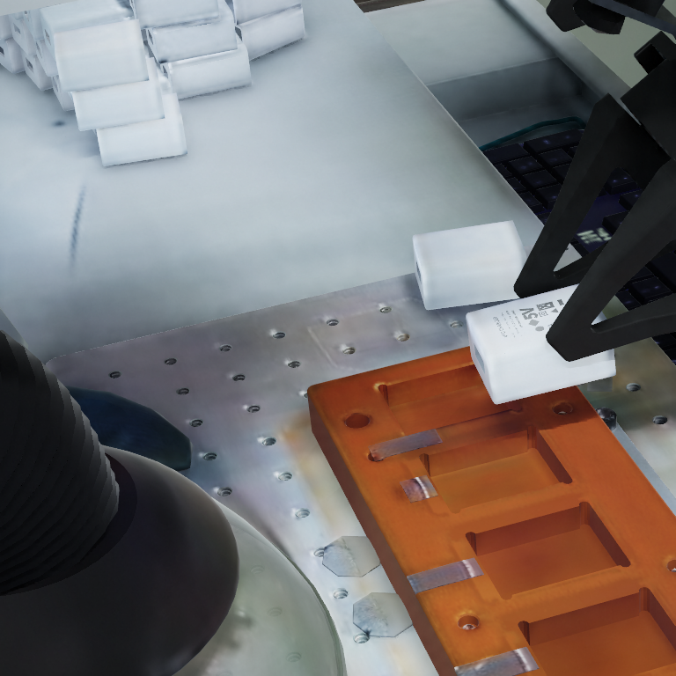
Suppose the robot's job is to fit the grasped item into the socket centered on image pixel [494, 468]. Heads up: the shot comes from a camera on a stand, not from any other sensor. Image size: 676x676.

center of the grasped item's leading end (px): (542, 368)
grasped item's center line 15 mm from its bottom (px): (538, 335)
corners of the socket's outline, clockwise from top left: (417, 455), (534, 425), (574, 482), (451, 514)
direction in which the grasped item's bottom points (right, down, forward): [0.15, 0.82, 0.56]
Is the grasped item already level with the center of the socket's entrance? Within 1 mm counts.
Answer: no
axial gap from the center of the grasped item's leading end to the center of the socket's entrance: 27 mm
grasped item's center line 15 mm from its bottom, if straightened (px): (540, 334)
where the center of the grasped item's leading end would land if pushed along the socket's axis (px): (544, 428)
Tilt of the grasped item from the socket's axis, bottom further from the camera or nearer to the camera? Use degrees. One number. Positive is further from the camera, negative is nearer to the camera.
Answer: 2
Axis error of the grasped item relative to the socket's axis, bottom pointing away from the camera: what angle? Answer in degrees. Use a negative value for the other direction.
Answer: 2
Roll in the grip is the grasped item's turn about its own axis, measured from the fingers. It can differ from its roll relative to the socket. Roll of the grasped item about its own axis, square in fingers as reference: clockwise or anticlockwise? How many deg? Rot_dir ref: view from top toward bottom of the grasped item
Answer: 2 deg clockwise
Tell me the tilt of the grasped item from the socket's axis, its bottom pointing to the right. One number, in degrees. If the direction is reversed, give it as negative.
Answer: 3
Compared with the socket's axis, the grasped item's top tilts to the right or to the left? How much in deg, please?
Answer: 3 deg left
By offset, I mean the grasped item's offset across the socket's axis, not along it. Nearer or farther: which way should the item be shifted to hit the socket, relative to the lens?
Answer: Nearer
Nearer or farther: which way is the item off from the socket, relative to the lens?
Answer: Farther
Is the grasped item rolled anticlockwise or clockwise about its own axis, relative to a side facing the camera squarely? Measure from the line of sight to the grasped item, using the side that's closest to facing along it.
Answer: anticlockwise
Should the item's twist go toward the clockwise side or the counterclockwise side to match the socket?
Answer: counterclockwise
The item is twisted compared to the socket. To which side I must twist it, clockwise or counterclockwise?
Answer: Counterclockwise
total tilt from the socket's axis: 3 deg
